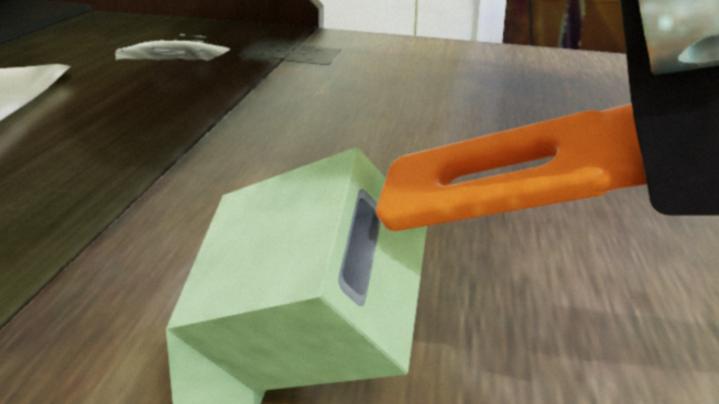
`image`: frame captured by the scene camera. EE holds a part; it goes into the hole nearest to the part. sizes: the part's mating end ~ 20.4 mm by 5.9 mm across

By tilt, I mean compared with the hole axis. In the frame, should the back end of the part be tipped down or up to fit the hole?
up
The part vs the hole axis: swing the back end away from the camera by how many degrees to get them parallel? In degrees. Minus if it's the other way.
-1.9
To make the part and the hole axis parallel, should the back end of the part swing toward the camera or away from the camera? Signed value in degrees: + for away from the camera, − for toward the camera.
-1.9
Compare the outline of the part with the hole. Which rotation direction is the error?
Clockwise
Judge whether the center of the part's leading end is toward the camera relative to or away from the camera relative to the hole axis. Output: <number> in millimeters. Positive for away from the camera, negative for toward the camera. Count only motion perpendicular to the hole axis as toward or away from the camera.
+6.8
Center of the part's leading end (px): (386, 195)
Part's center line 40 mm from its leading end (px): (560, 157)
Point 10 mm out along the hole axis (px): (399, 235)
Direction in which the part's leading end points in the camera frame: [-0.80, 0.26, 0.54]
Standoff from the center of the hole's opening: 5.6 mm
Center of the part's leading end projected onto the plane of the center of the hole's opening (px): (366, 201)
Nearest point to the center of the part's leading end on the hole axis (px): (382, 239)
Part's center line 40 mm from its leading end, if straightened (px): (554, 144)
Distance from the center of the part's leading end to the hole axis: 11.4 mm
